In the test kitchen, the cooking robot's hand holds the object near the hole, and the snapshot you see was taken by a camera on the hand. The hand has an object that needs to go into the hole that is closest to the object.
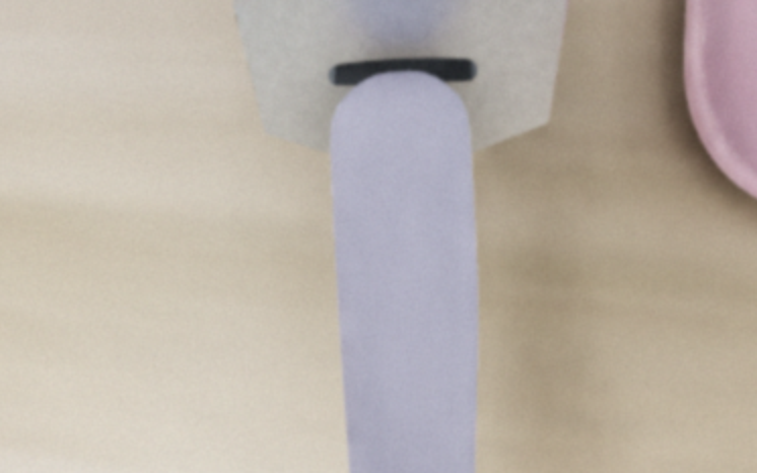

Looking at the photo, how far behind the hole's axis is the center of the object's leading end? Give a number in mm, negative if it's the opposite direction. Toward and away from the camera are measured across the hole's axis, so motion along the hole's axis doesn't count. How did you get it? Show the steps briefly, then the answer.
Leading end at (401, 74), hole at (402, 71)
Gap along the axis ≈ 2.9 mm
Pushed straight in, it lands at (401, 59)
Its miss has a component of 12.2 px toward the viewer
Scale that way ≈ 4.88 px/mm
Offset = 12.2 / 4.88 = 2.5 mm
So: -2.5
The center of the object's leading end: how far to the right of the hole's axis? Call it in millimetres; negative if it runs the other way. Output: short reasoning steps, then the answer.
Leading end at (401, 74), hole at (402, 71)
Gap along the axis ≈ 2.9 mm
Pushed straight in, it lands at (401, 59)
Its miss has a component of 1.4 px to the left
Scale that way ≈ 6.77 px/mm
Offset = 1.4 / 6.77 = 0.2 mm
So: -0.2
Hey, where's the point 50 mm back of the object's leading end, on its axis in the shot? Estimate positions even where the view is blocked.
(401, 388)
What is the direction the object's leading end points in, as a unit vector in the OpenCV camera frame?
[0.01, -0.92, 0.39]
